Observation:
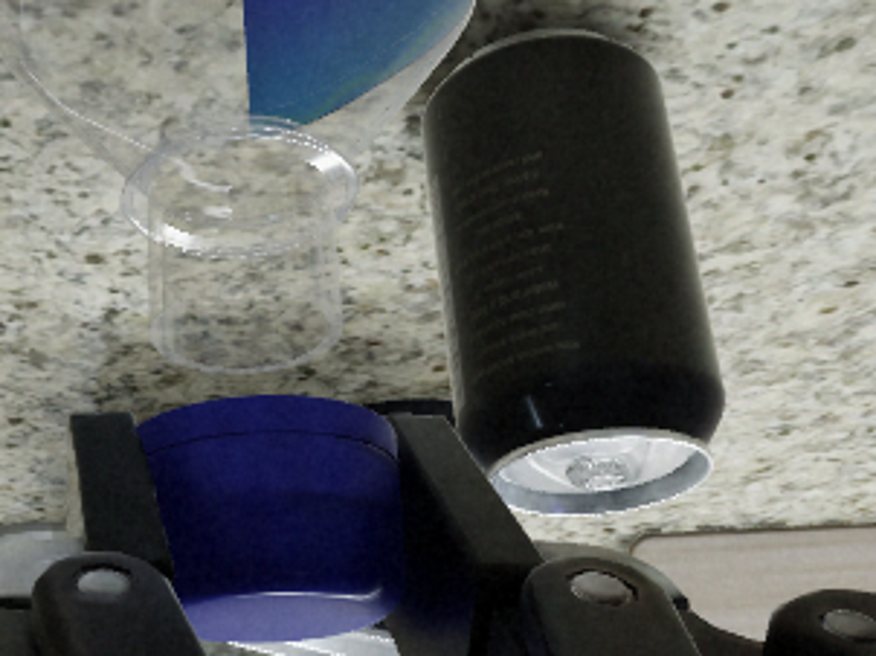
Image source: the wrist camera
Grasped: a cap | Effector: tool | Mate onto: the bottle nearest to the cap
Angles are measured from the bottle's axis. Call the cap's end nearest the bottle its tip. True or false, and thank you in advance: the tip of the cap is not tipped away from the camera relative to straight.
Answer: True

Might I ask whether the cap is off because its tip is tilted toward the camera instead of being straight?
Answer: Yes

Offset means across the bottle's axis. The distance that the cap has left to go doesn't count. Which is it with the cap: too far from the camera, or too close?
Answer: Too close to the camera, 23.2 mm.
